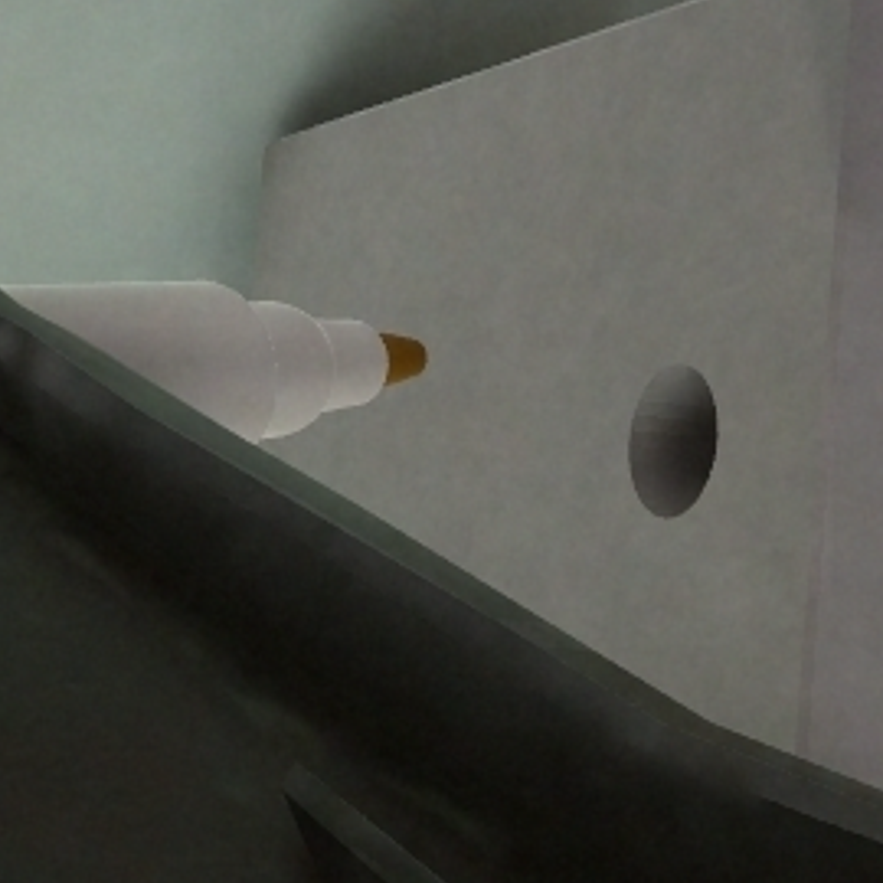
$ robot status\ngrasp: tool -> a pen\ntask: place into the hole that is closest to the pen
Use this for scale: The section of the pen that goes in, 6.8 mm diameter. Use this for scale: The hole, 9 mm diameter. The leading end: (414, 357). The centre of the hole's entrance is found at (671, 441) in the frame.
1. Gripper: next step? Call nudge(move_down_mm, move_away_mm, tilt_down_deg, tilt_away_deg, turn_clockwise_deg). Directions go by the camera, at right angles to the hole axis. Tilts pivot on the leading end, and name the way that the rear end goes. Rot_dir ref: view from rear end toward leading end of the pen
nudge(3.1, -0.7, -7, 28, 0)
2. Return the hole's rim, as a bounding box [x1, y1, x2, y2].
[628, 363, 717, 518]
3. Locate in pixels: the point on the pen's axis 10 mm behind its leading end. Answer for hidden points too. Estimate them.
(300, 367)
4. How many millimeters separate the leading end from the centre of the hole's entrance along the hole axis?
16.8 mm
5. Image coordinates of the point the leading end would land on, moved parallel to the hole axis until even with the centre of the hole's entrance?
(671, 387)
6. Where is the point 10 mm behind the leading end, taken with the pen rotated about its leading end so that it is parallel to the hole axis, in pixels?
(244, 337)
